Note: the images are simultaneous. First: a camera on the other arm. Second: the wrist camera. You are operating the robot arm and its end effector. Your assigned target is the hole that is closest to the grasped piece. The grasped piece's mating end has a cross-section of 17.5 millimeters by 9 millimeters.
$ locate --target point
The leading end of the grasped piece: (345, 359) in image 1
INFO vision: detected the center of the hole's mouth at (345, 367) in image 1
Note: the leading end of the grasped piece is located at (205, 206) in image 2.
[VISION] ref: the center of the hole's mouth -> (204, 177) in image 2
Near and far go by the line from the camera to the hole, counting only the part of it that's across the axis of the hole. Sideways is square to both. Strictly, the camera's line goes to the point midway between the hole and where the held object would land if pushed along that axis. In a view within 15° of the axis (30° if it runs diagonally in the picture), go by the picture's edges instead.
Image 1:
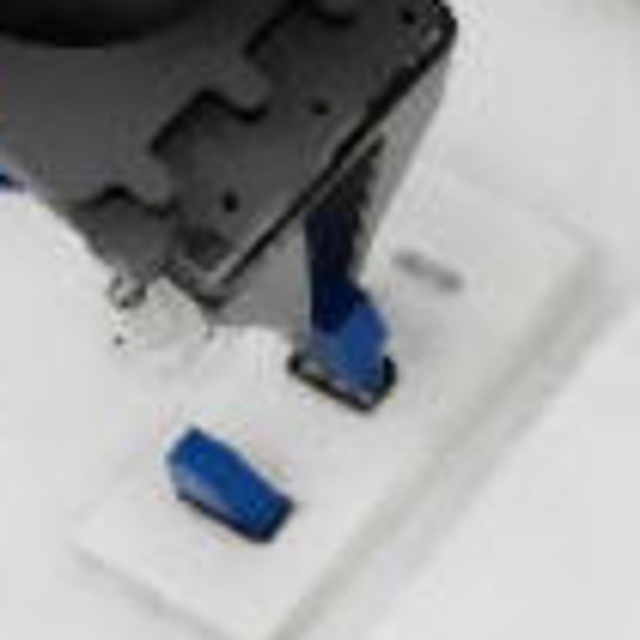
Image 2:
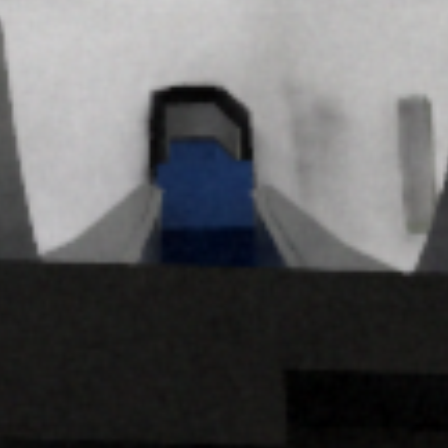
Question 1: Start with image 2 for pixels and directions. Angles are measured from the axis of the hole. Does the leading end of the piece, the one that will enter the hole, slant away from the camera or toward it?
toward

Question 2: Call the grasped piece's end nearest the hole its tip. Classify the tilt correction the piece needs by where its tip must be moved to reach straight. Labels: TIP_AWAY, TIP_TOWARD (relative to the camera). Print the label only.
TIP_AWAY

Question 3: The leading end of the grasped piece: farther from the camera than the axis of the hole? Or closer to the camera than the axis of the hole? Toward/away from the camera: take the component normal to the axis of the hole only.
Farther

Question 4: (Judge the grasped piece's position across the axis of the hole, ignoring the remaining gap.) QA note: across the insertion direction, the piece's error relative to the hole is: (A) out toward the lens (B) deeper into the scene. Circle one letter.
B

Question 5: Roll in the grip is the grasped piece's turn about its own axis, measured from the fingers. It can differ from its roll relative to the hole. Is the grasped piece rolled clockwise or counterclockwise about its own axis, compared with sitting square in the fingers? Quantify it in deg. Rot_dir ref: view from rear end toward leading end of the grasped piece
Counterclockwise, 2°

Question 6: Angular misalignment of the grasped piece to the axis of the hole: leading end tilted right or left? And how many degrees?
Right, 2°
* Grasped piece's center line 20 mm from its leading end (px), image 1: (315, 303)
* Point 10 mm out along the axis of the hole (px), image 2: (206, 208)
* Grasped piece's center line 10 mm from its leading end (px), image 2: (206, 249)
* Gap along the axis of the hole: 4.2 mm
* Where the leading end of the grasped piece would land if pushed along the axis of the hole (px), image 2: (204, 192)
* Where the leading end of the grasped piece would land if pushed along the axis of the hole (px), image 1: (352, 371)

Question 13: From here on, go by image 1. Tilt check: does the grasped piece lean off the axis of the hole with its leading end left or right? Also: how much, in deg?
Left, 1°
